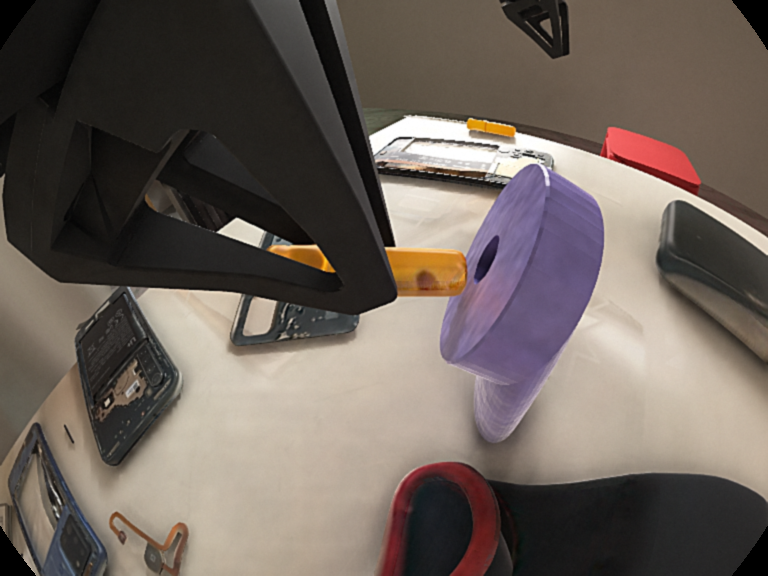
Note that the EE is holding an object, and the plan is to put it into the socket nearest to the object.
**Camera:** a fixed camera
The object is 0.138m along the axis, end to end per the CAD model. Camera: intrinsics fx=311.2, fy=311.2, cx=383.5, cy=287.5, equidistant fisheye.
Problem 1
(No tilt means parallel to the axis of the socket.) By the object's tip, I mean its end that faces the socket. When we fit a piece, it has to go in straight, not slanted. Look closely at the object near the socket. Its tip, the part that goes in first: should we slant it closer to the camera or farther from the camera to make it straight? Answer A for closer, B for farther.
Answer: A
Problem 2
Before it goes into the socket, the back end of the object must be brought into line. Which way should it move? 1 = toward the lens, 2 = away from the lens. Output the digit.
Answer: 2
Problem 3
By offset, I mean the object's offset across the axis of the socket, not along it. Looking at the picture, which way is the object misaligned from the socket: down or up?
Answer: Down
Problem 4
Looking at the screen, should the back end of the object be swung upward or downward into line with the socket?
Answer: upward
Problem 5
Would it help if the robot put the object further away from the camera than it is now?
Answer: No
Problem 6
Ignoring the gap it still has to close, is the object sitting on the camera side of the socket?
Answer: No
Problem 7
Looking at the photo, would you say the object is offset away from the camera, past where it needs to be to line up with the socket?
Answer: Yes
